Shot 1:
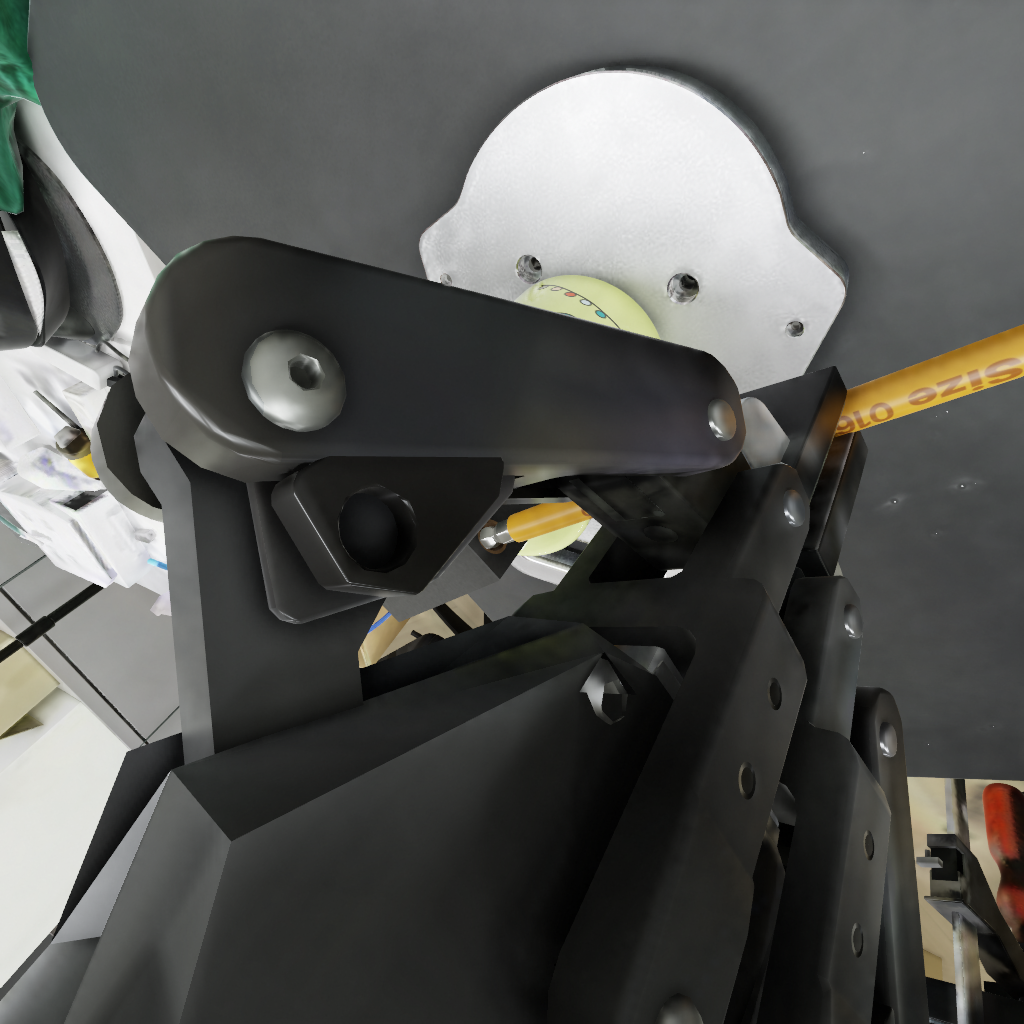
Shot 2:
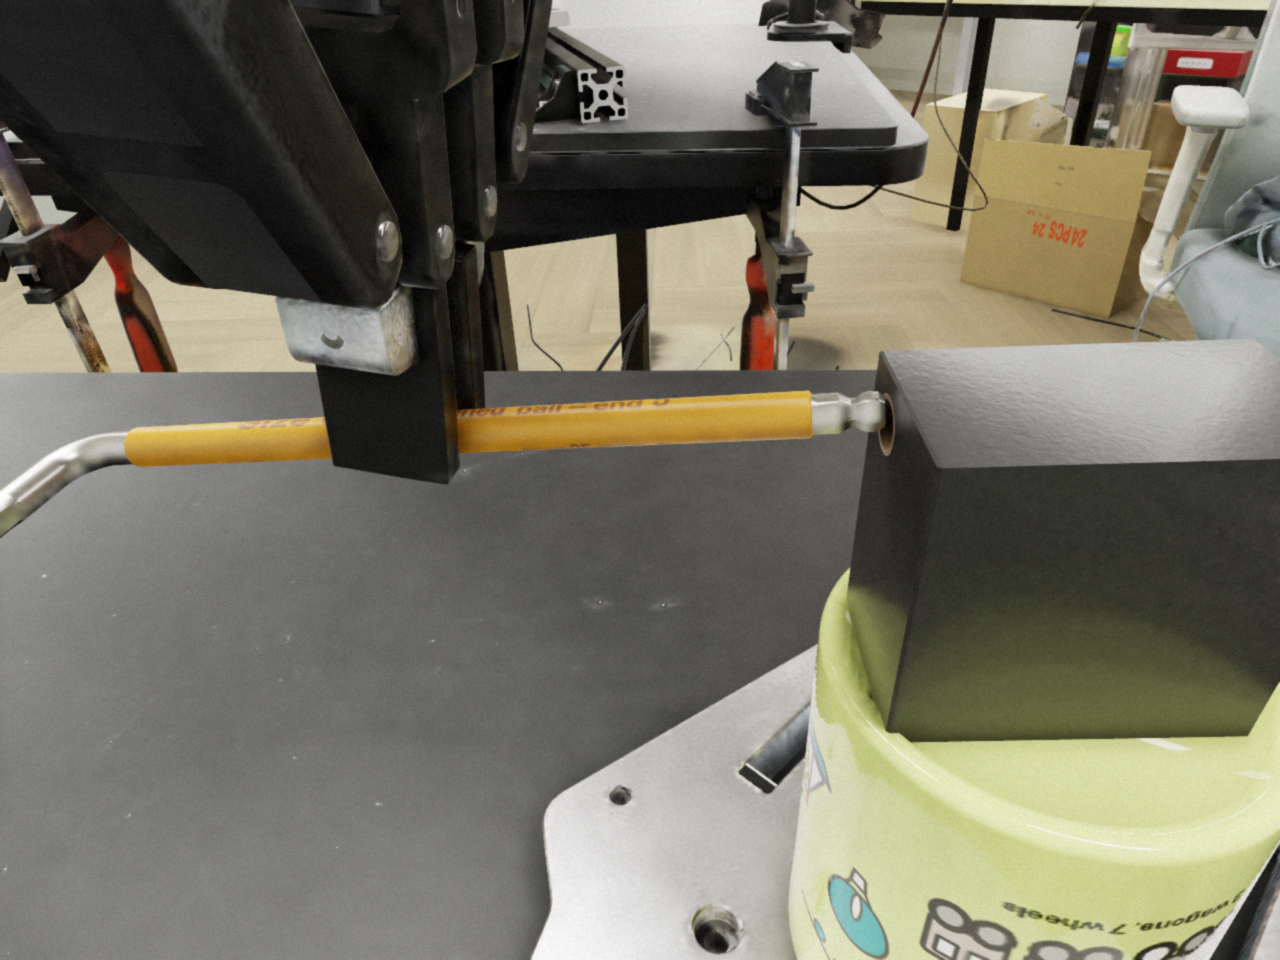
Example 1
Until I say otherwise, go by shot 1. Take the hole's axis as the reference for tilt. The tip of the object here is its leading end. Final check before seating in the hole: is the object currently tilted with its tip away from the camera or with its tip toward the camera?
It is tilted with its tip 9° toward the camera.

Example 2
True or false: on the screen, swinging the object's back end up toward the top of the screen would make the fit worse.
False

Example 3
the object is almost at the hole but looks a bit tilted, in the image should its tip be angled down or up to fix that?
its tip should be angled down.

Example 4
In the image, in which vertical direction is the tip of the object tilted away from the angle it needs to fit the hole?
Up

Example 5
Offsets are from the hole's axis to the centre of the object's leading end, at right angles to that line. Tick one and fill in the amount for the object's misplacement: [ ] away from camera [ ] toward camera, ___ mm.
Toward camera, 3.8 mm

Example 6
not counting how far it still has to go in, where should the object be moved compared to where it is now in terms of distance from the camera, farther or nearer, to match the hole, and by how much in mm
farther, 3.8 mm

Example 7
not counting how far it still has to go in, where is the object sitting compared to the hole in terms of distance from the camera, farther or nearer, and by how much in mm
nearer, 3.8 mm
